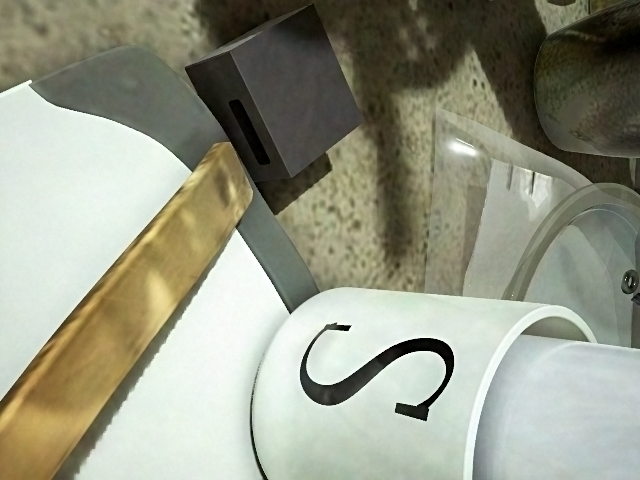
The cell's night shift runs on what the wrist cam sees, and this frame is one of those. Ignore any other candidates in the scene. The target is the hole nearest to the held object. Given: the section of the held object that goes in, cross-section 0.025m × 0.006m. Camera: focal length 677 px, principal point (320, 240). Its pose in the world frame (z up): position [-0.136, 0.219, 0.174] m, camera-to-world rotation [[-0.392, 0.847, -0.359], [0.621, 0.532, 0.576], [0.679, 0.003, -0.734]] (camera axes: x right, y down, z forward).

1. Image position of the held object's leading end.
(236, 168)
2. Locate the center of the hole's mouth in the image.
(249, 132)
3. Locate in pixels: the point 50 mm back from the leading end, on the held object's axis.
(180, 243)
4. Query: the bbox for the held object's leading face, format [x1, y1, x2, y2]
[219, 140, 253, 194]
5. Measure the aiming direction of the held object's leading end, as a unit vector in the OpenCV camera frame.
[0.24, -0.54, 0.81]
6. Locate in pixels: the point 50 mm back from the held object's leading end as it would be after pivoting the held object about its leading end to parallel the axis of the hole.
(130, 244)
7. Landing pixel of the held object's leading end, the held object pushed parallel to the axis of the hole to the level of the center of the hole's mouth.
(257, 153)
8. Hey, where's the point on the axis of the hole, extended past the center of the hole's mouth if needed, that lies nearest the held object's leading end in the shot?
(228, 147)
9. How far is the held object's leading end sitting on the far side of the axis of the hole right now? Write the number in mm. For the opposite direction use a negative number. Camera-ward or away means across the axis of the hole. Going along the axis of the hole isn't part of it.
3.3
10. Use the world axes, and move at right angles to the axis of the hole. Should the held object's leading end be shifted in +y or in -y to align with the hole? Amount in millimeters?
-y, 7.6 mm
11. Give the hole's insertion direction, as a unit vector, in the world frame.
[-0.91, 0.42, 0.00]
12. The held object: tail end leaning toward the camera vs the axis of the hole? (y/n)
Yes
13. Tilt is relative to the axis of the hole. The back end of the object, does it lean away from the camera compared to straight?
No
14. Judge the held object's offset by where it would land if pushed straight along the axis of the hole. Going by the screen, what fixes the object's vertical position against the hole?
Bring it higher
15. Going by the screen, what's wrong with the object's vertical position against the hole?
It's low
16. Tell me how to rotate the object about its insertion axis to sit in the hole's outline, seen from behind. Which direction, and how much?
Counterclockwise, 6.1 degrees
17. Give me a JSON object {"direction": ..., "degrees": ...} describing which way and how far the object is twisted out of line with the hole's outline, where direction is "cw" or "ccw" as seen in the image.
{"direction": "cw", "degrees": 6.1}
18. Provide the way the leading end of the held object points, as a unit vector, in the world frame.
[-0.84, 0.33, -0.43]
